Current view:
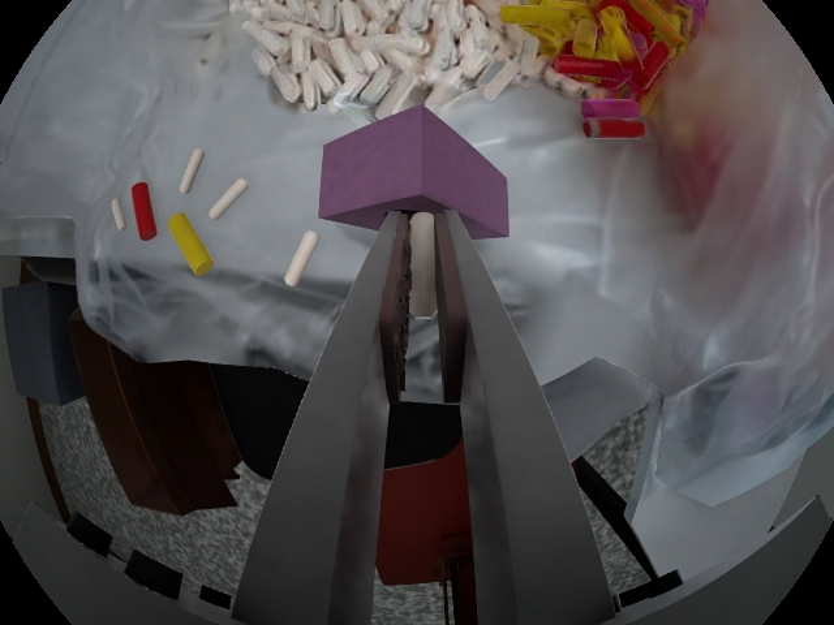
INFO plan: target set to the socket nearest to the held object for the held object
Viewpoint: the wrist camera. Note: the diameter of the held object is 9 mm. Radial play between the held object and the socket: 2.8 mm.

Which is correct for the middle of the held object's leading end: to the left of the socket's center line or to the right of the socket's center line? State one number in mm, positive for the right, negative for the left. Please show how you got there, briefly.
Leading end at (423, 215), socket at (404, 215)
Gap along the axis ≈ 2.5 mm
Pushed straight in, it lands at (423, 207)
Its miss has a component of 18.7 px to the right
Scale that way ≈ 3.01 px/mm
Offset = 18.7 / 3.01 = 6.2 mm
So: +6.2
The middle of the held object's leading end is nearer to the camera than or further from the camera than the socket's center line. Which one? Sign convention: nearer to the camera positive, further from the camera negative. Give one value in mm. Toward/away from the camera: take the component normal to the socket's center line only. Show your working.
Leading end at (423, 215), socket at (404, 215)
Gap along the axis ≈ 2.5 mm
Pushed straight in, it lands at (423, 207)
Its miss has a component of 7.5 px nearer to the camera
Scale that way ≈ 0.76 px/mm
Offset = 7.5 / 0.76 = 9.9 mm
So: +9.9
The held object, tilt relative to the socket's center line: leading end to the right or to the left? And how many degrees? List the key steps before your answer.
Leading end at (423, 215)
30 mm back along its center line: (423, 308)
If it were straight, that would be at (422, 309)
The difference has a component of 0.2 px to the left
At about 3.31 px/mm, that's 0.2 / 3.31 = 0.1 mm
Its back end leans asin(0.1 / 30) = 0° that way
So: 0°
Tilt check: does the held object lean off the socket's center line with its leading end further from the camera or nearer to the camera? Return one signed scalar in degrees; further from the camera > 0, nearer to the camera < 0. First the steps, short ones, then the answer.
If it were straight, the held object would be seen about 76° from end-on
It's seen about 64° from end-on
Its back end leans 76 - 64 = 12° nearer to the camera, so its leading end points further from the camera
So: +12
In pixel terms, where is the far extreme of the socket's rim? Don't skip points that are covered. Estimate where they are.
(405, 220)
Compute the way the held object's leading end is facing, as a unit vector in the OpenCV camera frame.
[0.01, -0.99, 0.15]
